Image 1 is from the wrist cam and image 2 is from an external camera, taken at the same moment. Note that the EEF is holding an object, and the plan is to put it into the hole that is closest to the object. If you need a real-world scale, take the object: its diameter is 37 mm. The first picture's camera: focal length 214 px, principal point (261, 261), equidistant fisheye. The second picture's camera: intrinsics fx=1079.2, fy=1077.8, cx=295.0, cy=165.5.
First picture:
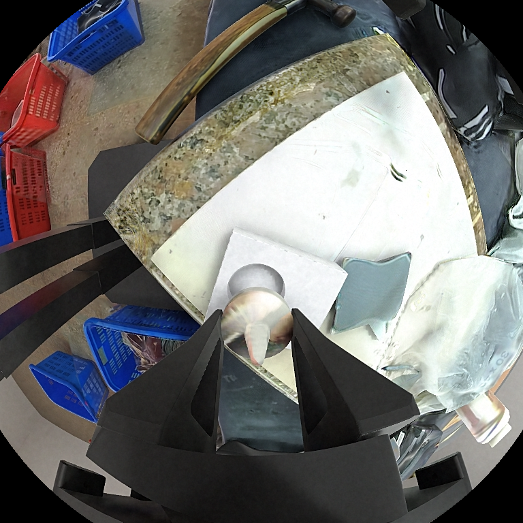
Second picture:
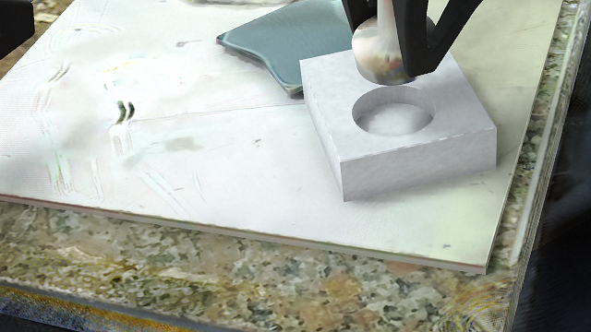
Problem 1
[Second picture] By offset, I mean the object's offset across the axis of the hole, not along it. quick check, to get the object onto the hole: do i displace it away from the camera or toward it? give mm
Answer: toward the camera, 2 mm

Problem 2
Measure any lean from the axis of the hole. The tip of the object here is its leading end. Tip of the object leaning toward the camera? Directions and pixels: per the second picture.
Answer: No

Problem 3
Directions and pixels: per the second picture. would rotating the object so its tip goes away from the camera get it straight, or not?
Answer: no

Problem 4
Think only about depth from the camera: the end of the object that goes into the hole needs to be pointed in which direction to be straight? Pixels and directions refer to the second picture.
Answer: Toward the camera

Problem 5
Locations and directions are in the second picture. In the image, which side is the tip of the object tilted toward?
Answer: Right

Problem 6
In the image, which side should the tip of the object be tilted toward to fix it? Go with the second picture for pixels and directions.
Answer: Left

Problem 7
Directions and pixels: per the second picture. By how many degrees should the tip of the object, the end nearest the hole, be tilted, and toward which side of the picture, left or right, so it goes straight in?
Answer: 6.5° to the left

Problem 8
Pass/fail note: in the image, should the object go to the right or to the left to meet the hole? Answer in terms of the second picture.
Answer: To the left

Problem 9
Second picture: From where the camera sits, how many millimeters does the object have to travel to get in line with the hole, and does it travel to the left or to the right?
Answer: 3 mm, to the left

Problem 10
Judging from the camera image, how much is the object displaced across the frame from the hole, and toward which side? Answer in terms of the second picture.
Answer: 3 mm toward the right
